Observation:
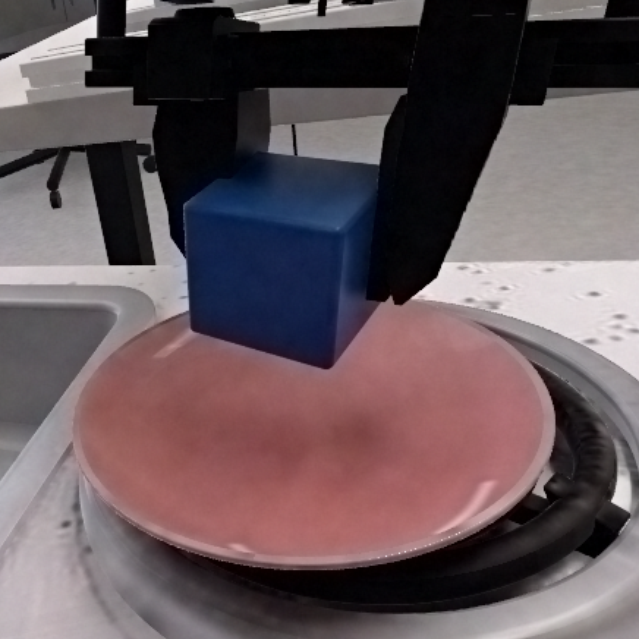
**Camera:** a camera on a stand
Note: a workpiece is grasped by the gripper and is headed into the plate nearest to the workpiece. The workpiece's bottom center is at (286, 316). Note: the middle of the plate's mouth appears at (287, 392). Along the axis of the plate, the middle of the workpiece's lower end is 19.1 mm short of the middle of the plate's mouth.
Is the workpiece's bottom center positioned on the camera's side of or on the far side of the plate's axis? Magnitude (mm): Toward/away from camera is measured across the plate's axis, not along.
Far side, 0.9 mm

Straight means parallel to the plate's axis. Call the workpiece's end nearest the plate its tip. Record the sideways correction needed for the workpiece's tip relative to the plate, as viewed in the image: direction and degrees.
Right, 5°

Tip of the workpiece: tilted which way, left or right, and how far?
5° to the left

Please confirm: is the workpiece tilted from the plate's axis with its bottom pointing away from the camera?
Yes

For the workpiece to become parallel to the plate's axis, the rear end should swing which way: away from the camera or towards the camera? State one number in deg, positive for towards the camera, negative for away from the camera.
-4

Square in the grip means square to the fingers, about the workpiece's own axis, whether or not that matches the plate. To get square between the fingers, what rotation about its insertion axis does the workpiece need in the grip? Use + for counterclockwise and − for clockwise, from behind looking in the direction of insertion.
8°

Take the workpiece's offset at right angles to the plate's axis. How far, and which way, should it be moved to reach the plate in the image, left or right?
1.0 mm left

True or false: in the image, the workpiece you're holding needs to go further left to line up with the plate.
True

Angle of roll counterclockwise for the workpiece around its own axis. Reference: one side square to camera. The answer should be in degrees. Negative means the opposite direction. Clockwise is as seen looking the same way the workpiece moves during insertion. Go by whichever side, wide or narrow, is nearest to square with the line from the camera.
-24
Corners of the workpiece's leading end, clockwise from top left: (187, 332), (251, 269), (386, 299), (330, 374)
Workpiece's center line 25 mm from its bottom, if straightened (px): (278, 204)
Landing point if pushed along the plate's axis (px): (292, 389)
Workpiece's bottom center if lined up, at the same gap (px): (281, 318)
